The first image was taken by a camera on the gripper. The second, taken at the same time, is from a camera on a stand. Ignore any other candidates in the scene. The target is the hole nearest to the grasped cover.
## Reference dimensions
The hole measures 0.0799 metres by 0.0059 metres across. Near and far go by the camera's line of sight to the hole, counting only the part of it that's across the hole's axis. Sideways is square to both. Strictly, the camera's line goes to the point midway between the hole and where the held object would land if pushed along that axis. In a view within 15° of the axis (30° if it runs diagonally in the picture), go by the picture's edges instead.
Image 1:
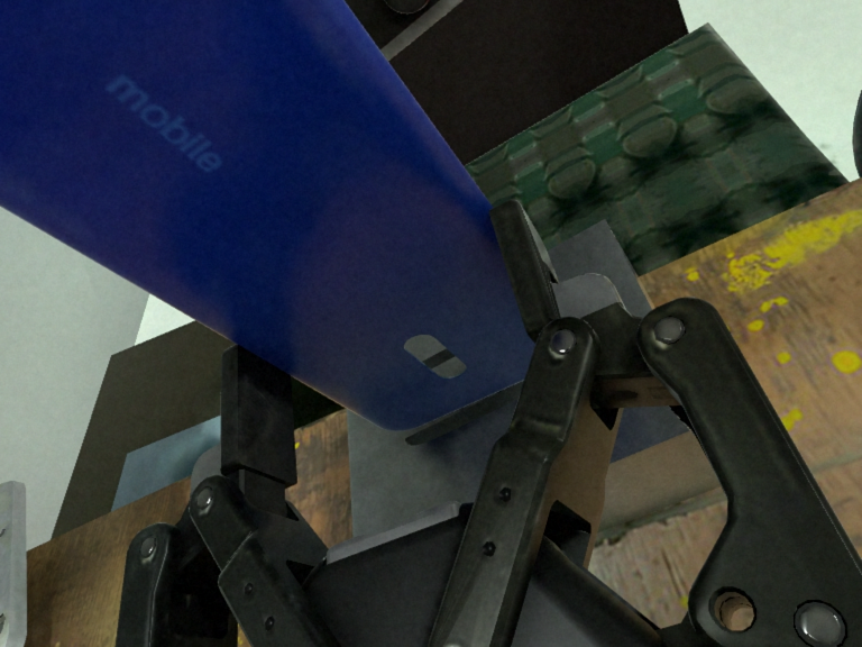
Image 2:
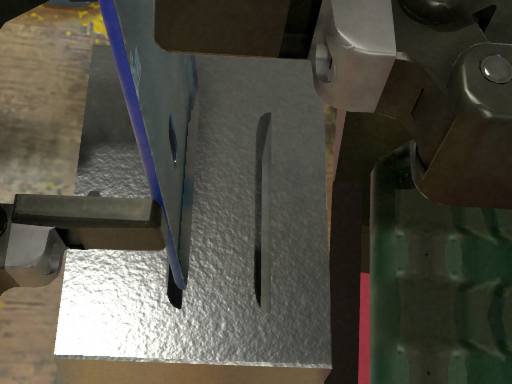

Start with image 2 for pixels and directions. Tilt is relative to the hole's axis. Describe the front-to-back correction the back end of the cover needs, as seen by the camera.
Leaning away from the camera
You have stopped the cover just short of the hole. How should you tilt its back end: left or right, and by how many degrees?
Right, 5°
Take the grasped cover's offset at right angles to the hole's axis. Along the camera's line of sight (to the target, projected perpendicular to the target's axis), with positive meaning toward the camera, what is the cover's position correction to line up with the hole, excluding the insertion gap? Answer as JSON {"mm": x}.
{"mm": 3}
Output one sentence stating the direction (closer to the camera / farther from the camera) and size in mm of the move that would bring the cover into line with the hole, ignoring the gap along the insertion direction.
Move it 3 mm closer to the camera.
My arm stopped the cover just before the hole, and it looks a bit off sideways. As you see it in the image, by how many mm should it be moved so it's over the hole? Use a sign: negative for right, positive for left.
+3 mm
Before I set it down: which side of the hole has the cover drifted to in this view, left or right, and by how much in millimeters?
Right, 3 millimeters
